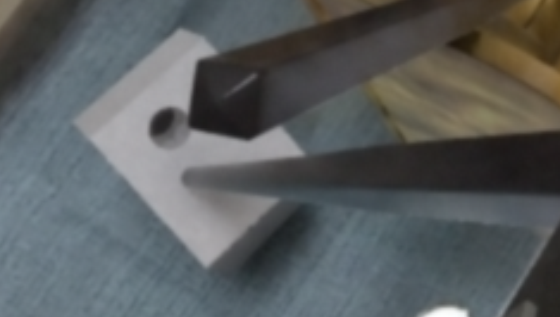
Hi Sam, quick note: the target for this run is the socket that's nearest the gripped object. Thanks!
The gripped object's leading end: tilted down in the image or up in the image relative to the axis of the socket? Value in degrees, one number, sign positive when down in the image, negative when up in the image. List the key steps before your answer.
Leading end at (190, 177)
50 mm back along its center line: (238, 178)
If it were straight, that would be at (243, 223)
The difference has a component of 44.9 px up in the image
At about 5.57 px/mm, that's 44.9 / 5.57 = 8.1 mm
Its back end leans asin(8.1 / 50) = 9° that way, so its leading end points down in the image
Answer: +9
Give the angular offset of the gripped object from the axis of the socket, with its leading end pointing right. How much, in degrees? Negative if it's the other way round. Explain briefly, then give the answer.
Leading end at (190, 177)
50 mm back along its center line: (238, 178)
If it were straight, that would be at (243, 223)
The difference has a component of 4.5 px left
At about 5.47 px/mm, that's 4.5 / 5.47 = 0.8 mm
Its back end leans asin(0.8 / 50) = 1° that way, so its leading end points right
Answer: +1
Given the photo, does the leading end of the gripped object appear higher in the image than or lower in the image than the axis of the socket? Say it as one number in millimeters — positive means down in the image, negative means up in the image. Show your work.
Leading end at (190, 177), socket at (170, 128)
Gap along the axis ≈ 3.8 mm
Pushed straight in, it lands at (187, 174)
Its miss has a component of 47.6 px down in the image
Scale that way ≈ 4.65 px/mm
Offset = 47.6 / 4.65 = 10.2 mm
Answer: +10.2
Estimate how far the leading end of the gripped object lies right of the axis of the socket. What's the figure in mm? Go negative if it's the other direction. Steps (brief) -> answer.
Leading end at (190, 177), socket at (170, 128)
Gap along the axis ≈ 3.8 mm
Pushed straight in, it lands at (187, 174)
Its miss has a component of 17.7 px right
Scale that way ≈ 4.65 px/mm
Offset = 17.7 / 4.65 = 3.8 mm
Answer: +3.8
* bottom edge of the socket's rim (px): (170, 149)
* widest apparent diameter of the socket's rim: 44 px
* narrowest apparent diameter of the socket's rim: 41 px
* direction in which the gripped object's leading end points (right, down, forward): [-0.37, 0.21, 0.91]
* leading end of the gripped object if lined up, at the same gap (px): (173, 130)
